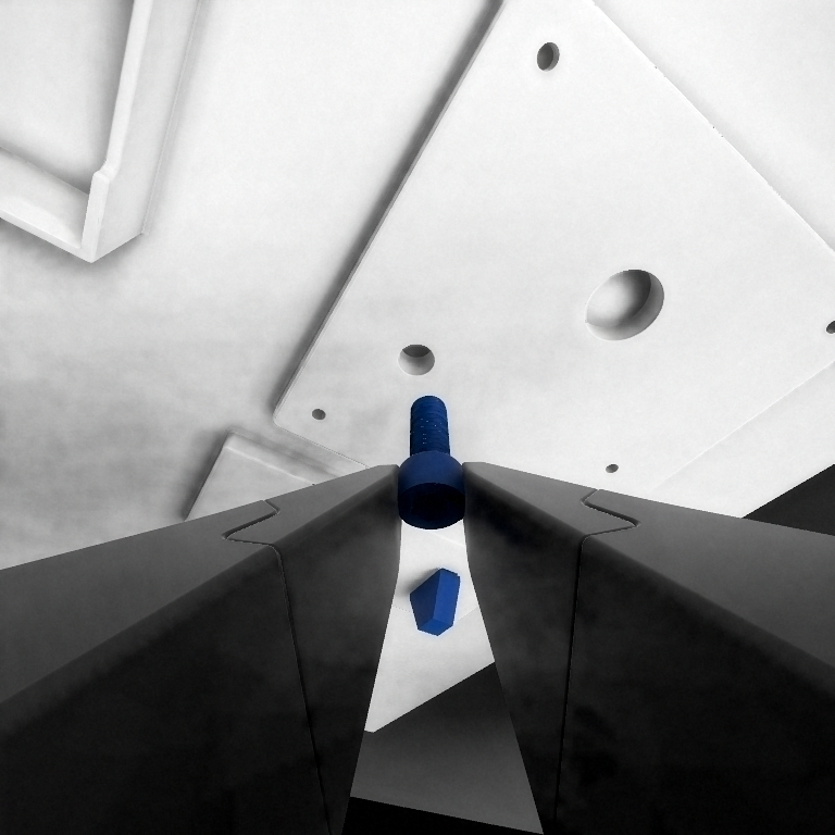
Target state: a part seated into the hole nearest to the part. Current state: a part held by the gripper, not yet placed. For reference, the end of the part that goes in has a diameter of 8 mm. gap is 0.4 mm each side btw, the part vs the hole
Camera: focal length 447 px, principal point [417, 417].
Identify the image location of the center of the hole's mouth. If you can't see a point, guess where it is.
[416, 360]
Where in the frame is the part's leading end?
[428, 410]
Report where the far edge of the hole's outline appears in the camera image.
[416, 375]
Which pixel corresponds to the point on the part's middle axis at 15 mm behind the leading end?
[430, 456]
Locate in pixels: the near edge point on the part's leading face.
[428, 395]
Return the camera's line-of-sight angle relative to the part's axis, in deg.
37°
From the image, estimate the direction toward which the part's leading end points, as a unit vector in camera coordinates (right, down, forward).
[0.00, -0.62, 0.79]
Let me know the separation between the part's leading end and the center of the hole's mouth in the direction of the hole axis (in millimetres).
17 mm
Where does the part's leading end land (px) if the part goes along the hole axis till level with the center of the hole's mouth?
[427, 369]
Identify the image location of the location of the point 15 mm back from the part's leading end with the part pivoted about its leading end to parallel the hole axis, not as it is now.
[429, 456]
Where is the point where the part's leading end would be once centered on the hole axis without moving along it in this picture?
[415, 401]
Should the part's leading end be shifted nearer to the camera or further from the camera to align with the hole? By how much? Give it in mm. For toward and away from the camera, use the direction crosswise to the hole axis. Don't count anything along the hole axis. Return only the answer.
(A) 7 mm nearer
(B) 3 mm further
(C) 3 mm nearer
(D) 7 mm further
C
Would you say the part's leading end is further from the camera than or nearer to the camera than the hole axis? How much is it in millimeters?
Further, 3 mm
